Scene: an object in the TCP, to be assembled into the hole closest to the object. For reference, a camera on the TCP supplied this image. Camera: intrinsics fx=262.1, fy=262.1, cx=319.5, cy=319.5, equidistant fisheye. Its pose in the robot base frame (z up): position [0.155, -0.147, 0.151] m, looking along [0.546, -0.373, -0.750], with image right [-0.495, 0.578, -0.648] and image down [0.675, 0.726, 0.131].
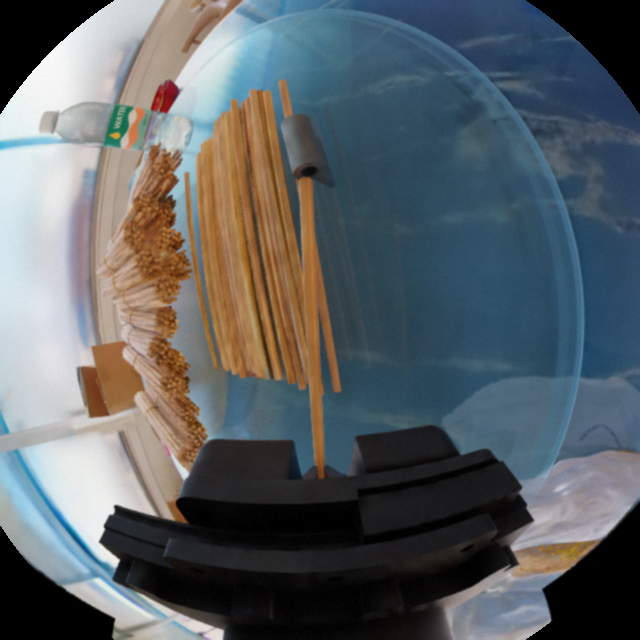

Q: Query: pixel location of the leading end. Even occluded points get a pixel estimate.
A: (305, 179)

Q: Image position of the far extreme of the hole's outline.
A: (310, 175)

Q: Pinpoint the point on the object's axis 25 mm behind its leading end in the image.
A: (307, 221)

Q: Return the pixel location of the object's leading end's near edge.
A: (304, 176)

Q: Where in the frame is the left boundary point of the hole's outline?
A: (300, 173)

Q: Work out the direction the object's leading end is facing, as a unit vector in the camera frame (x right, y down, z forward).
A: [-0.05, -1.00, -0.08]

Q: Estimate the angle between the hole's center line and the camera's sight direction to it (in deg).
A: 56

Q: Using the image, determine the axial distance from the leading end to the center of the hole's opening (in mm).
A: 3.4

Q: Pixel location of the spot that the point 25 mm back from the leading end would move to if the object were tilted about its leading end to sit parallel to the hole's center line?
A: (315, 218)

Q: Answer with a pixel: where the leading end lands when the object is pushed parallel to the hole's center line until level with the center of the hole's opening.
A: (304, 174)

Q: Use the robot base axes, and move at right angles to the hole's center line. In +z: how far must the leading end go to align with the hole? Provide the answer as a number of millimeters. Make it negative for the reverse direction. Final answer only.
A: -0.2

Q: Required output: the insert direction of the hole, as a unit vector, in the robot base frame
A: [-0.53, -0.85, 0.00]

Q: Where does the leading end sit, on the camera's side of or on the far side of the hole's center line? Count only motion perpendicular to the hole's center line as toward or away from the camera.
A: Far side

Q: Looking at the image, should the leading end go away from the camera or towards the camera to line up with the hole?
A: Towards

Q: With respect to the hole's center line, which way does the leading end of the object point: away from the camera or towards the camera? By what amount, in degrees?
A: 5° towards

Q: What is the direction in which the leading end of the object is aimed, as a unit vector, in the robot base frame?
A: [-0.69, -0.72, -0.04]

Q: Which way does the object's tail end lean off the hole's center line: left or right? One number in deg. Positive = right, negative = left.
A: -11
